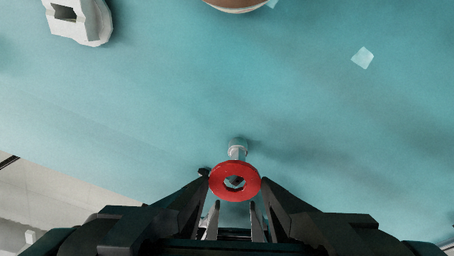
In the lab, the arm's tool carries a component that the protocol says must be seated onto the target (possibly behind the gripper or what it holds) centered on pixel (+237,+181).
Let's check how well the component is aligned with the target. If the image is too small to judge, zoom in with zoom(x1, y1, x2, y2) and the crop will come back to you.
zoom(190, 120, 290, 220)
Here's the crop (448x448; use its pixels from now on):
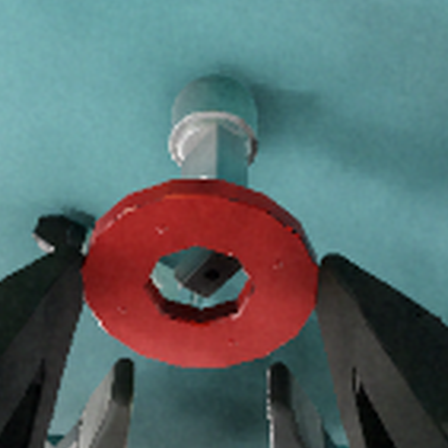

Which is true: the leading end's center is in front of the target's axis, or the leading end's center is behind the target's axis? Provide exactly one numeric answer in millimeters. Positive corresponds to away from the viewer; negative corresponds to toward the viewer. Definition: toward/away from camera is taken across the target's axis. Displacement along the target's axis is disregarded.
-7.2

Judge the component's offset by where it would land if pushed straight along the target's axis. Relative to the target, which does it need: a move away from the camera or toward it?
away

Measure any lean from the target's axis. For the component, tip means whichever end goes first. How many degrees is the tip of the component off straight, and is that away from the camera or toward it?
2.7°, away from the camera

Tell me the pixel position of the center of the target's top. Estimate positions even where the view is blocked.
(211, 275)

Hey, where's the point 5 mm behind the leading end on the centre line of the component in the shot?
(198, 288)

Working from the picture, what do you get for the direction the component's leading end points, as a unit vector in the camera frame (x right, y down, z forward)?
[0.06, -0.48, 0.88]

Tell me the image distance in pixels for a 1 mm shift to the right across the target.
5.0

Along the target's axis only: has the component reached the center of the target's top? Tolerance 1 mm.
No

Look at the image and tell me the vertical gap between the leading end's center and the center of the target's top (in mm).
4.9 mm

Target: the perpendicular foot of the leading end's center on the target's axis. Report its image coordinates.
(211, 295)

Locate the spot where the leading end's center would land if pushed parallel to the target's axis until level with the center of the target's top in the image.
(200, 248)

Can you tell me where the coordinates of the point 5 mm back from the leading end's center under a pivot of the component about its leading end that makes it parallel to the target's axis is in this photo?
(198, 289)
